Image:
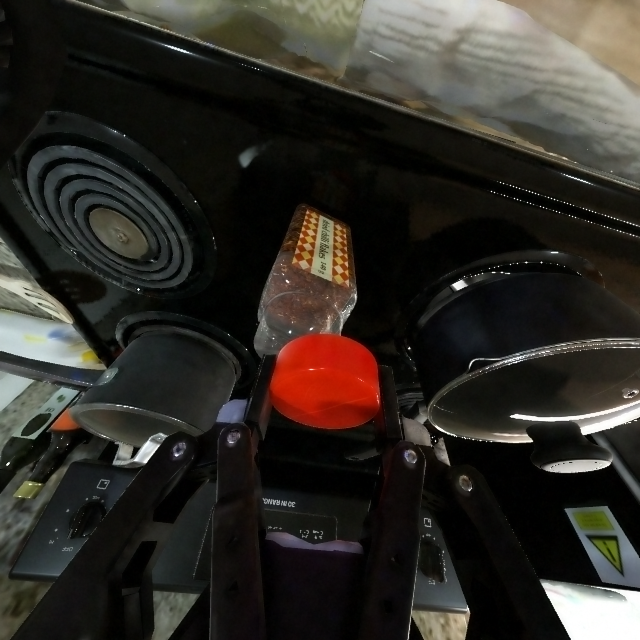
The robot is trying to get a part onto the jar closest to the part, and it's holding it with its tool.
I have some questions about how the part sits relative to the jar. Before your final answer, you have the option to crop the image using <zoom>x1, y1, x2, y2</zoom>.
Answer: <zoom>200, 230, 440, 470</zoom>
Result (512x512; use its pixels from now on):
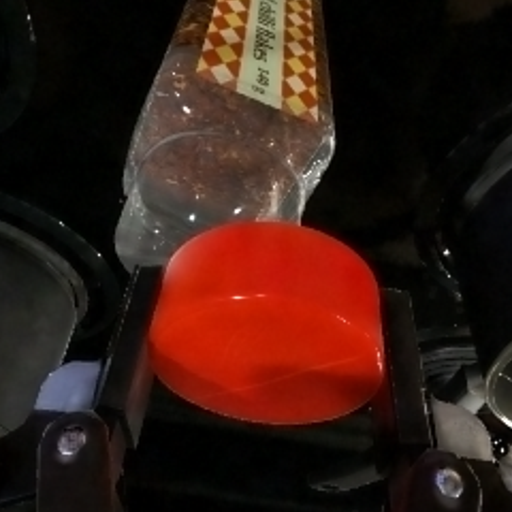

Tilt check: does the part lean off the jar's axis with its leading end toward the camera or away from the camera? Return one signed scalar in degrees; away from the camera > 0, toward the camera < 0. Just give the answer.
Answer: 3.9

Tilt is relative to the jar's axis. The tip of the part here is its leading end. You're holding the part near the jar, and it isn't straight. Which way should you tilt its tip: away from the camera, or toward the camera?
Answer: toward

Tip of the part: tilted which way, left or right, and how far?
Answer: 1.9° to the right

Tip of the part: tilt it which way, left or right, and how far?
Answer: 1.9° to the left

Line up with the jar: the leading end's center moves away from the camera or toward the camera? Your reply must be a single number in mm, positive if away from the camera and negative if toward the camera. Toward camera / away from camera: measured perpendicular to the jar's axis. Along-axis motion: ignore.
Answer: -3.6

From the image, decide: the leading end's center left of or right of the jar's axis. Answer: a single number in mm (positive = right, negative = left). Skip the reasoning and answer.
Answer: 17.5

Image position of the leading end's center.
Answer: x=269, y=295

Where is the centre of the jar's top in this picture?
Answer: x=207, y=257

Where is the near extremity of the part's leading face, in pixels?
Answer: x=284, y=219

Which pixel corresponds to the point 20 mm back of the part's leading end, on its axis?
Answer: x=262, y=365

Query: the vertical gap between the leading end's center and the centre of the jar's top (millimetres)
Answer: 7.1 mm

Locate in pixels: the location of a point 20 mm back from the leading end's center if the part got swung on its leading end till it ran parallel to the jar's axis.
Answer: x=265, y=368

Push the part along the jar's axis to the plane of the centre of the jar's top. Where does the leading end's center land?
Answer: x=270, y=273

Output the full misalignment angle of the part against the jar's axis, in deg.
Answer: 4.3°
